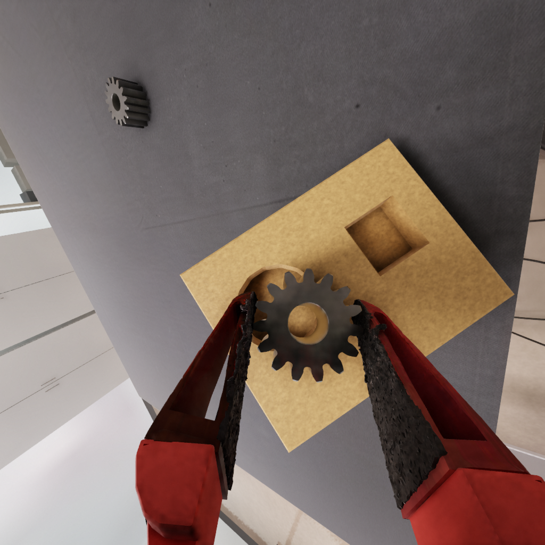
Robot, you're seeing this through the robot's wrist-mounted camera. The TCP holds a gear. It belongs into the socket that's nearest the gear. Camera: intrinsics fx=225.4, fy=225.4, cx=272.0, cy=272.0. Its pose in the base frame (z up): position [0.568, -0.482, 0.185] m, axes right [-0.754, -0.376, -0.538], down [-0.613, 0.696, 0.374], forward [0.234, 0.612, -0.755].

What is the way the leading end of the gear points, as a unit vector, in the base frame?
[0.10, 0.72, -0.68]
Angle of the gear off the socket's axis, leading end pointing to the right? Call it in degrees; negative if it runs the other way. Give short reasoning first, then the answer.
Leading end at (301, 321)
20 mm back along its center line: (306, 322)
If it were straight, that would be at (306, 326)
The difference has a component of 0.5 px to the right
At about 2.5 px/mm, that's 0.5 / 2.5 = 0.2 mm
Its rear end leans asin(0.2 / 20) = 1° that way, so its leading end points to the left
=> -1
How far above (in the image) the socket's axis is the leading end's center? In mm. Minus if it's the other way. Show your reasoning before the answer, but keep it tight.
Leading end at (301, 321), socket at (279, 307)
Gap along the axis ≈ 5.6 mm
Pushed straight in, it lands at (300, 320)
Its miss has a component of 13.0 px toward the bottom of the picture
Scale that way ≈ 1.97 px/mm
Offset = 13.0 / 1.97 = 6.6 mm
=> -6.6
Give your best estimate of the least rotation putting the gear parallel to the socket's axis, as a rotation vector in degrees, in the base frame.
[-4, -1, -2]
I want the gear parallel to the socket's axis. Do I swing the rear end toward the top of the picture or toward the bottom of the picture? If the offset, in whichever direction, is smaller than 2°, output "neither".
Down
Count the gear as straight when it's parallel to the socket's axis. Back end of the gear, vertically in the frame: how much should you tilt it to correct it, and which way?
4°, down
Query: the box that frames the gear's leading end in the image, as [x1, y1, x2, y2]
[257, 279, 345, 367]
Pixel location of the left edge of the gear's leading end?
(257, 321)
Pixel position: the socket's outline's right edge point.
(322, 307)
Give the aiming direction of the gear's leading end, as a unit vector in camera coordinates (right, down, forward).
[0.02, 0.19, 0.98]
